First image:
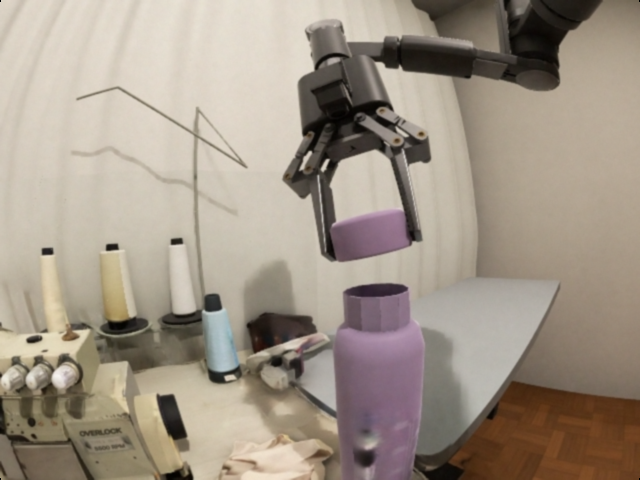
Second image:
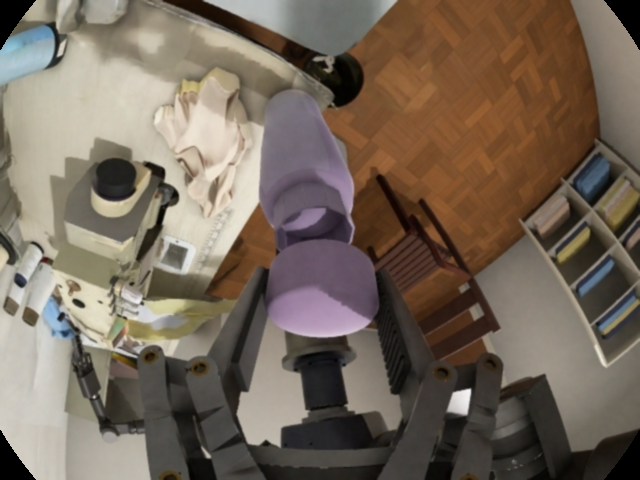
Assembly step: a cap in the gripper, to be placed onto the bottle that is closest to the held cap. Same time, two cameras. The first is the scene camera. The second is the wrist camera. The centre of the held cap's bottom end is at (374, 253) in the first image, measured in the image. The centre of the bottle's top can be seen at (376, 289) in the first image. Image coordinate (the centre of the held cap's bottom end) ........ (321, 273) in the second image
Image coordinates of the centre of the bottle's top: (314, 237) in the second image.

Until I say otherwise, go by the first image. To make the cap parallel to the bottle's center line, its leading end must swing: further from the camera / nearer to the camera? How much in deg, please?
Further, 1°
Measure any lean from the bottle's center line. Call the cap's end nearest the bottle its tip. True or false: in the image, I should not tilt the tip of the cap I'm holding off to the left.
False
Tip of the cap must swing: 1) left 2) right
1
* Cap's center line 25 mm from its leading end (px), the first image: (367, 219)
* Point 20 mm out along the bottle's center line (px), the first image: (375, 262)
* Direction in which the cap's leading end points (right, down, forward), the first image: [0.23, 0.97, -0.03]
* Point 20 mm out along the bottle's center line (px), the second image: (319, 263)
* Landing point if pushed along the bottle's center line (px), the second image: (315, 237)
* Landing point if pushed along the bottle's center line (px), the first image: (376, 290)
